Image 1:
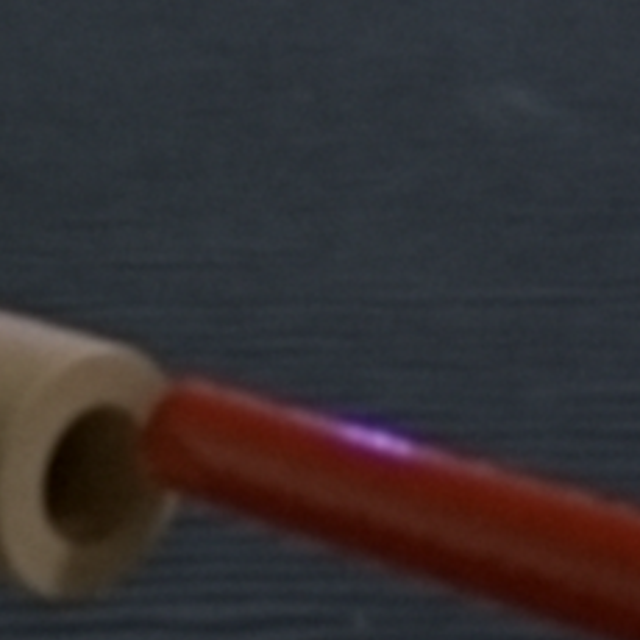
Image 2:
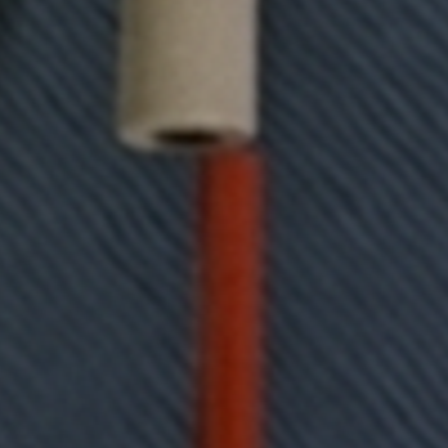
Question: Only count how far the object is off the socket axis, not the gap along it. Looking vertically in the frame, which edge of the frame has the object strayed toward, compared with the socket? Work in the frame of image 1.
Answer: The top edge
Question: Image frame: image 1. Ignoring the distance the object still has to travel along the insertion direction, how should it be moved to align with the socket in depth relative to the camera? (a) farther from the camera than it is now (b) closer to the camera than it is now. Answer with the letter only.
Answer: b
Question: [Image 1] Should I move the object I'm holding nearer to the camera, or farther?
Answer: I should move it nearer.
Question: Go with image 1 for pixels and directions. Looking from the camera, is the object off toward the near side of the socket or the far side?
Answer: Far side
